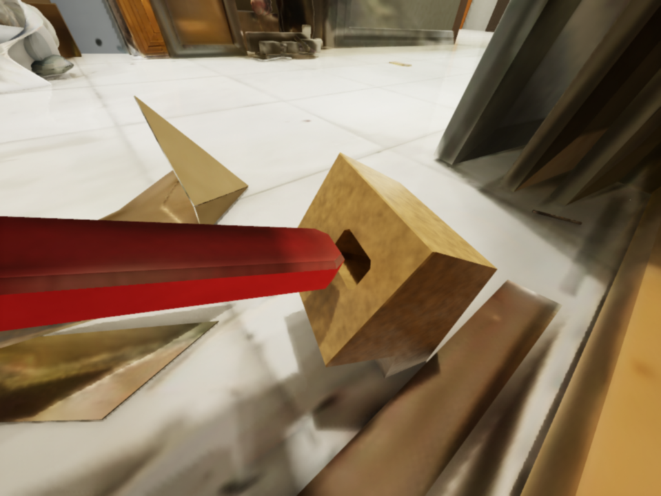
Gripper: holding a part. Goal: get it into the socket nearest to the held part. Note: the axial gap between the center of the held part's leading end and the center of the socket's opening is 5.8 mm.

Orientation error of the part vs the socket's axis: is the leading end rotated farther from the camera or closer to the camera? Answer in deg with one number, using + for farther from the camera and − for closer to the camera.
-1

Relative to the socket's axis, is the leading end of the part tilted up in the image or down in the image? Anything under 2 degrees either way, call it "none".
up

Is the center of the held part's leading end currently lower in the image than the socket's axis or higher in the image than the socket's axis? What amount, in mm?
lower, 1 mm

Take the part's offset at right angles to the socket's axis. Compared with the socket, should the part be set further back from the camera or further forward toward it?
Further forward

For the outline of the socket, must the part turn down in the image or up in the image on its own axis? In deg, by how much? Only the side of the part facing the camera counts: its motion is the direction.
up, 1 degree
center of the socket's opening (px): [348, 258]
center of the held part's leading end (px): [331, 257]
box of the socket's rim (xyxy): [328, 225, 373, 293]
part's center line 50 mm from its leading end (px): [176, 262]
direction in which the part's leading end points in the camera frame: [0.82, -0.01, 0.58]
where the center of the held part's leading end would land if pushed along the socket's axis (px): [343, 259]
